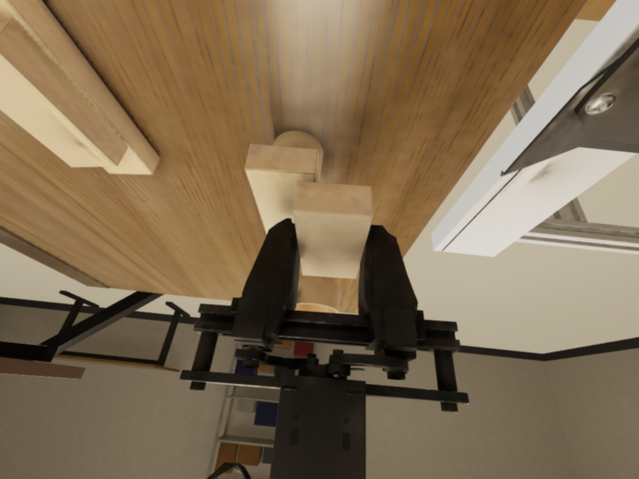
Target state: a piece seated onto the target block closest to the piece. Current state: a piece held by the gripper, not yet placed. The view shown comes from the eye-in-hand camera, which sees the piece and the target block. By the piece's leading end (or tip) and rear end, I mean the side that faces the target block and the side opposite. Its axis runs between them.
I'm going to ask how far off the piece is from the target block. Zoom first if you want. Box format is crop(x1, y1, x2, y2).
crop(170, 70, 450, 350)
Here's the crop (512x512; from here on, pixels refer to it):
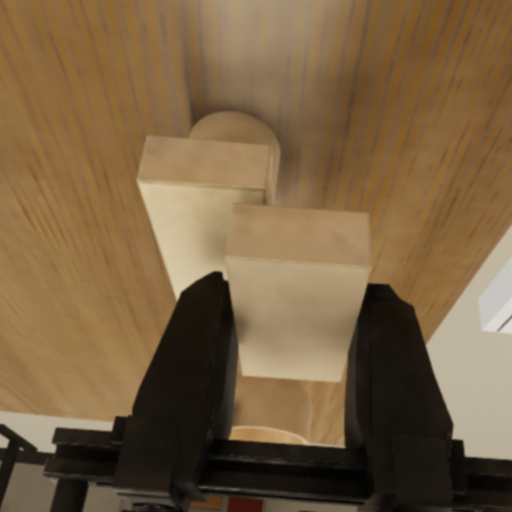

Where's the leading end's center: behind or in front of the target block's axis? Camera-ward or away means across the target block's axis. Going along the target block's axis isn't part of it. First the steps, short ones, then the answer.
Leading end at (296, 284), target block at (215, 261)
Gap along the axis ≈ 6.6 mm
Pushed straight on, it lands at (298, 264)
Its miss has a component of 8.4 px toward the viewer
Scale that way ≈ 2.05 px/mm
Offset = 8.4 / 2.05 = 4.1 mm
Final answer: In front
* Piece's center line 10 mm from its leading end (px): (294, 317)
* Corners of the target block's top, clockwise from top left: (131, 179), (268, 187), (273, 318), (179, 311)
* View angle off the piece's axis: 57°
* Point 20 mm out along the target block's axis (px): (203, 325)
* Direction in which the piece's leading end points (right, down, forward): [0.08, -0.86, 0.50]
